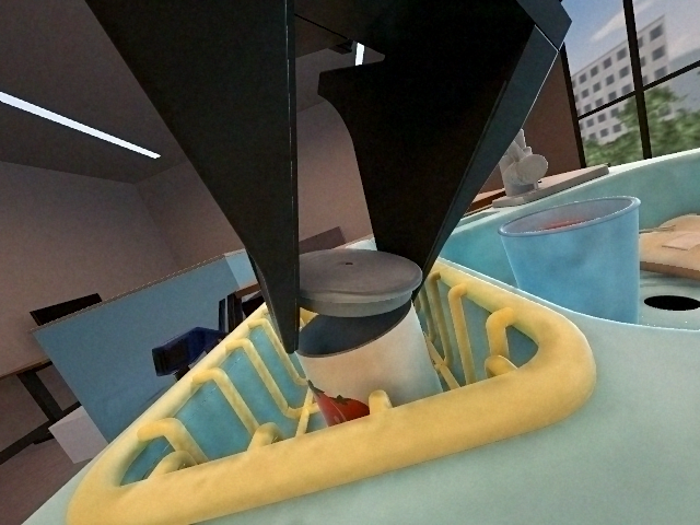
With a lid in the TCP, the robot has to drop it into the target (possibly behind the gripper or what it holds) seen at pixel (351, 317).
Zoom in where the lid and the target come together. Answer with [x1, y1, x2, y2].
[190, 160, 440, 410]
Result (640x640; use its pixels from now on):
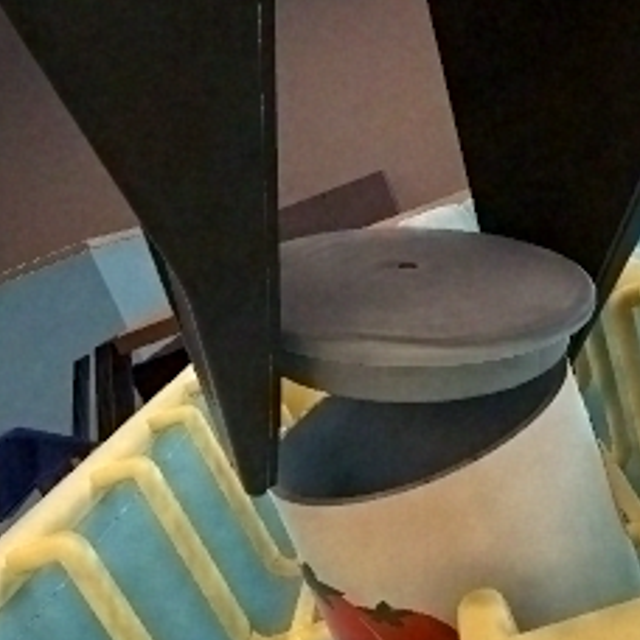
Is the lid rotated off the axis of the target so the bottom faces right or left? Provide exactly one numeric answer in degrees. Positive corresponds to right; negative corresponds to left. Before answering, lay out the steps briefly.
Bottom at (407, 320)
10 mm back along its center line: (408, 247)
If it were straight, that would be at (380, 250)
The difference has a component of 26.6 px right
At about 7.81 px/mm, that's 26.6 / 7.81 = 3.4 mm
Its back end leans asin(3.4 / 10) = 20° that way, so its bottom points left
So: -20
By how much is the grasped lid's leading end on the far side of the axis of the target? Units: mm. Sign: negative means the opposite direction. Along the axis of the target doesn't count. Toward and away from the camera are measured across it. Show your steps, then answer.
Bottom at (407, 320), target at (413, 402)
Gap along the axis ≈ 12.4 mm
Pushed straight in, it lands at (440, 402)
Its miss has a component of 10.1 px towards the camera
Scale that way ≈ 2.92 px/mm
Offset = 10.1 / 2.92 = 3.5 mm
So: -3.5
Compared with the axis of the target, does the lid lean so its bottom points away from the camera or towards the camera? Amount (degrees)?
10° away
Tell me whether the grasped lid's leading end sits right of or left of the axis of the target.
Right
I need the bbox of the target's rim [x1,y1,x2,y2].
[273, 335, 558, 503]
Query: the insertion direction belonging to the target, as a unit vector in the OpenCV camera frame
[0.35, 0.92, 0.17]
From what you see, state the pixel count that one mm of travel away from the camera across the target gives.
2.8
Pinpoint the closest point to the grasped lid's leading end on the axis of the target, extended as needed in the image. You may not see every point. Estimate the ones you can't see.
(381, 323)
